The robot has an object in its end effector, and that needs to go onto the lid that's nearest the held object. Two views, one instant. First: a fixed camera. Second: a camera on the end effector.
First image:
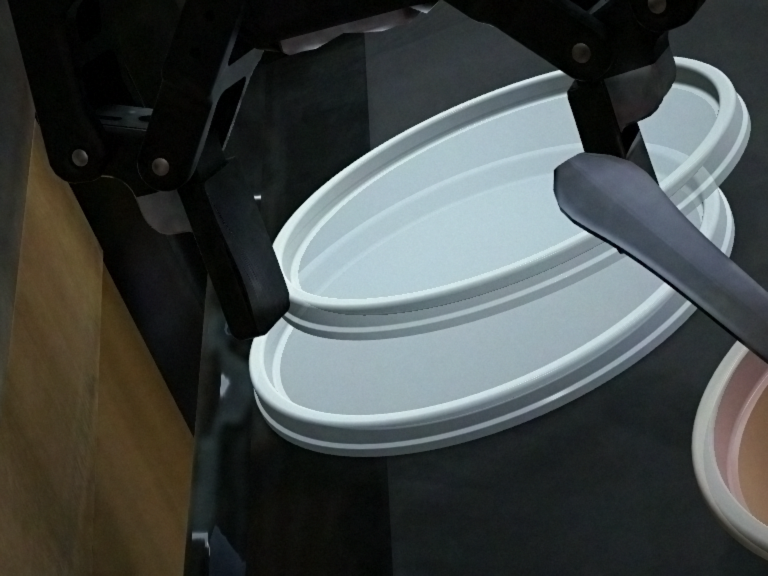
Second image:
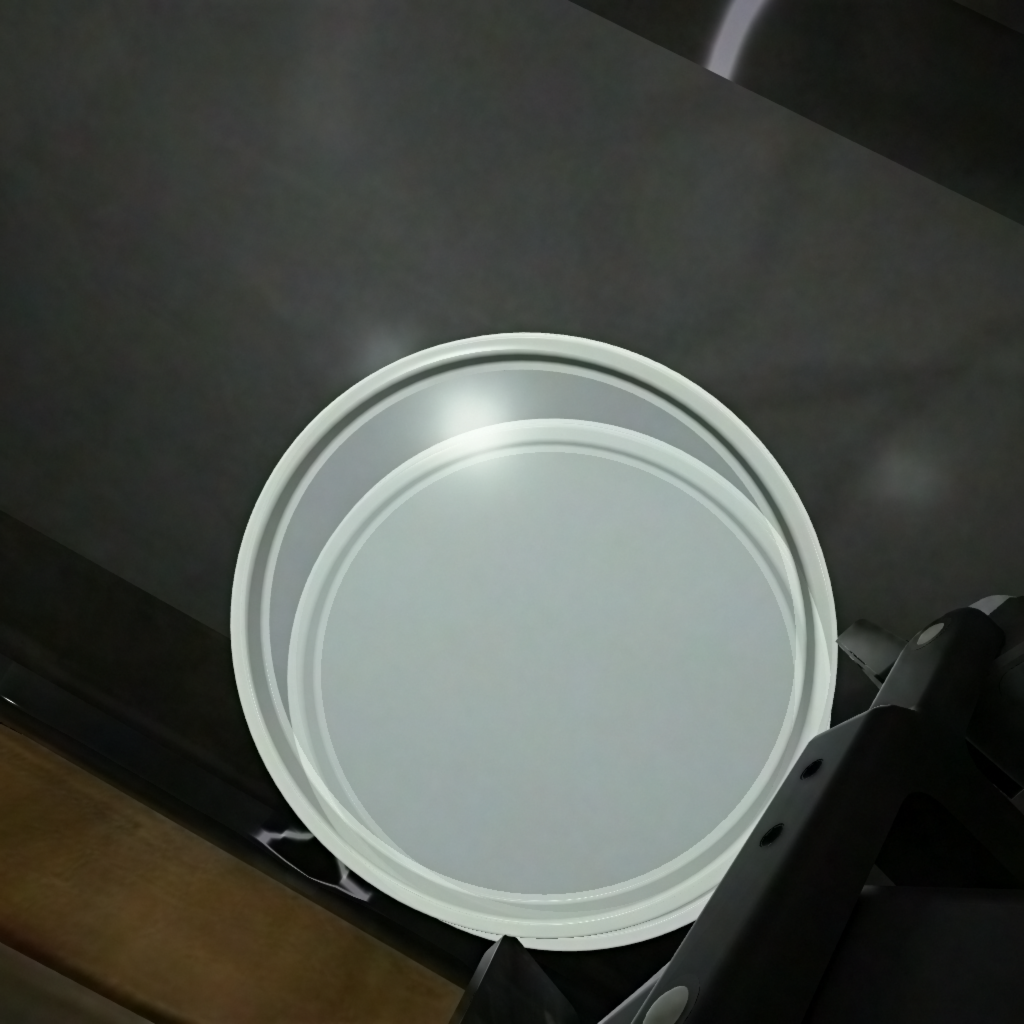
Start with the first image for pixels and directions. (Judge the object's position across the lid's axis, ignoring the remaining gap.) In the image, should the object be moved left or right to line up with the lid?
Left
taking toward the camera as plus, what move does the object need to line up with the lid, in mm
+11 mm
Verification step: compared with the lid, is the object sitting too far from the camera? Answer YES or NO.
YES
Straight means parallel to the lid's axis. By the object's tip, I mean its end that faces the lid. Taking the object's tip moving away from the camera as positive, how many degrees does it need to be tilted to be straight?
4°
